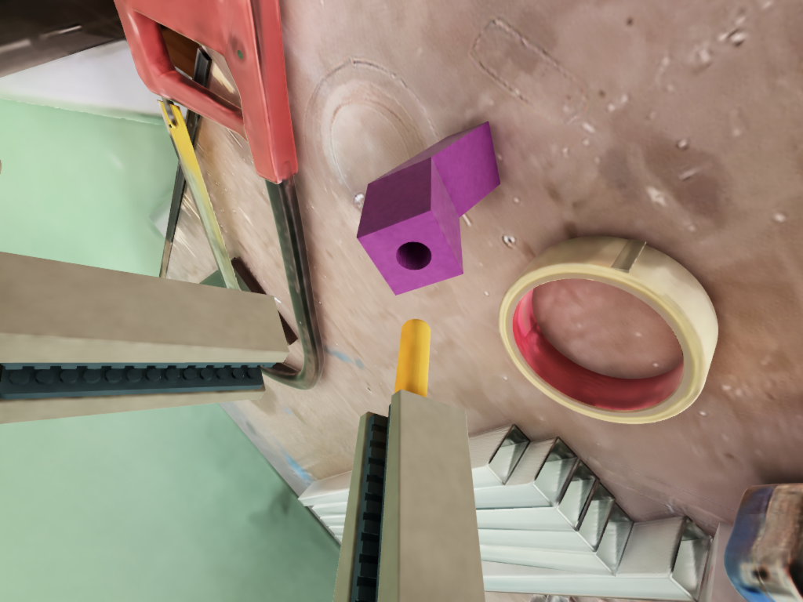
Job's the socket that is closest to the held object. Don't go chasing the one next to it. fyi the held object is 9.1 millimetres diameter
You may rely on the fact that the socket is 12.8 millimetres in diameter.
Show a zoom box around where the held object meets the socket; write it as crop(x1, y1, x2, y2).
crop(310, 190, 580, 460)
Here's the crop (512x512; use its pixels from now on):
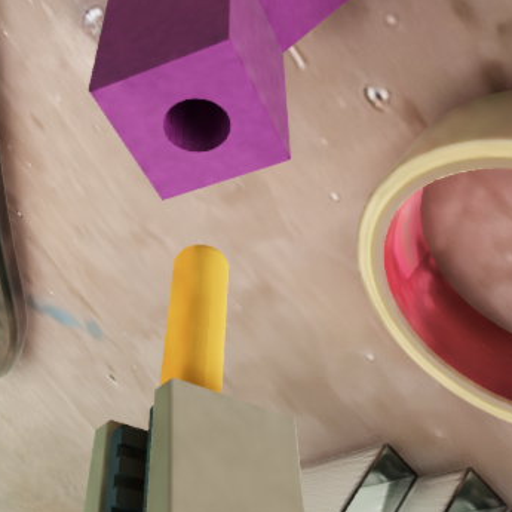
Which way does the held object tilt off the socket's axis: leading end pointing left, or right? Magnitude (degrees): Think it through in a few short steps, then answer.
Leading end at (202, 252)
20 mm back along its center line: (193, 357)
If it were straight, that would be at (198, 351)
The difference has a component of 4.6 px left
At about 6.7 px/mm, that's 4.6 / 6.7 = 0.7 mm
Its rear end leans asin(0.7 / 20) = 2° that way, so its leading end points right
Final answer: 2° right
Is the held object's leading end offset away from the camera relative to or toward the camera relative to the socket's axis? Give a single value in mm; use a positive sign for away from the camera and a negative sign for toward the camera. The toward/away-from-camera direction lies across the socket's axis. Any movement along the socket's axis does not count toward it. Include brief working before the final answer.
Leading end at (202, 252), socket at (196, 126)
Gap along the axis ≈ 29.7 mm
Pushed straight in, it lands at (206, 139)
Its miss has a component of 12.5 px away from the camera
Scale that way ≈ 4.1 px/mm
Offset = 12.5 / 4.1 = 3.0 mm
Final answer: 3.0
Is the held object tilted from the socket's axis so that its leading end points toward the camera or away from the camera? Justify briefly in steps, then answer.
Leading end at (202, 252)
20 mm back along its center line: (193, 357)
If it were straight, that would be at (198, 351)
The difference has a component of 7.0 px away from the camera
At about 3.96 px/mm, that's 7.0 / 3.96 = 1.8 mm
Its rear end leans asin(1.8 / 20) = 5° that way, so its leading end points toward the camera
Final answer: Toward
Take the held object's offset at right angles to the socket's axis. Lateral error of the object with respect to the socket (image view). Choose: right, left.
Right
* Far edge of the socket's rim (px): (195, 152)
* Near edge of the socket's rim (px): (197, 98)
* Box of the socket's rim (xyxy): [162, 98, 230, 152]
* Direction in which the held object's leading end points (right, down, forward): [0.09, -0.76, 0.65]
